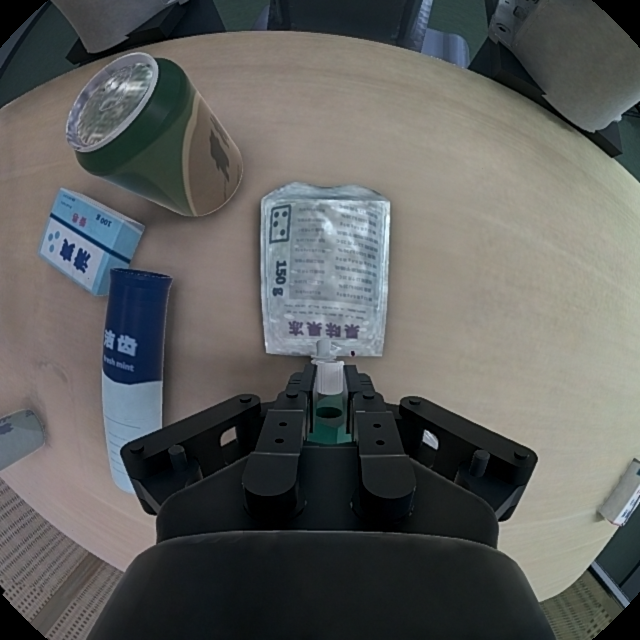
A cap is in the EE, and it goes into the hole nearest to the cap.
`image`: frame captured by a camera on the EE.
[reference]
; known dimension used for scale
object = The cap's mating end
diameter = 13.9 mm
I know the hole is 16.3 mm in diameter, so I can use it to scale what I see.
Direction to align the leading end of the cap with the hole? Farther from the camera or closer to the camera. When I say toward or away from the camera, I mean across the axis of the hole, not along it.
farther
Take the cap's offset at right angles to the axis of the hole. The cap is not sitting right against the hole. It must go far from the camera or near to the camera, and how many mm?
Far from the camera, by 3.5 mm.
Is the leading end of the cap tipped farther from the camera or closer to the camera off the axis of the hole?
closer
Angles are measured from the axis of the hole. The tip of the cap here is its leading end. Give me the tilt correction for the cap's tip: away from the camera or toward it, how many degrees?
Away from the camera, 10°
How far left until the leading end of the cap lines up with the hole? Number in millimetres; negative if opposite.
0.4
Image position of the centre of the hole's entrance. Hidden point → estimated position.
[328, 412]
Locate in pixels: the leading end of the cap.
[329, 392]
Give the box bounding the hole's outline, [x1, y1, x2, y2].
[313, 406, 342, 418]
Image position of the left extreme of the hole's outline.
[313, 411]
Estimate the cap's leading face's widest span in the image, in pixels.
26
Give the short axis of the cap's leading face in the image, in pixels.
5
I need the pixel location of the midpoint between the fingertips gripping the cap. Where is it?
[330, 386]
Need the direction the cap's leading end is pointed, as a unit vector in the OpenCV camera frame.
[-0.01, 1.00, -0.06]
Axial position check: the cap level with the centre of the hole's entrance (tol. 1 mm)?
no
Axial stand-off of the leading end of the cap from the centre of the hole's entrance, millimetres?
13.5 mm
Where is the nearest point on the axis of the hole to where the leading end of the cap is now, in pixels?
[329, 390]
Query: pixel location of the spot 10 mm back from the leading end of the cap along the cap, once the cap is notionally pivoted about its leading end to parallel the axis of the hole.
[330, 375]
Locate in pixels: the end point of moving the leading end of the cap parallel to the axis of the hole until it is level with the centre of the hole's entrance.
[328, 414]
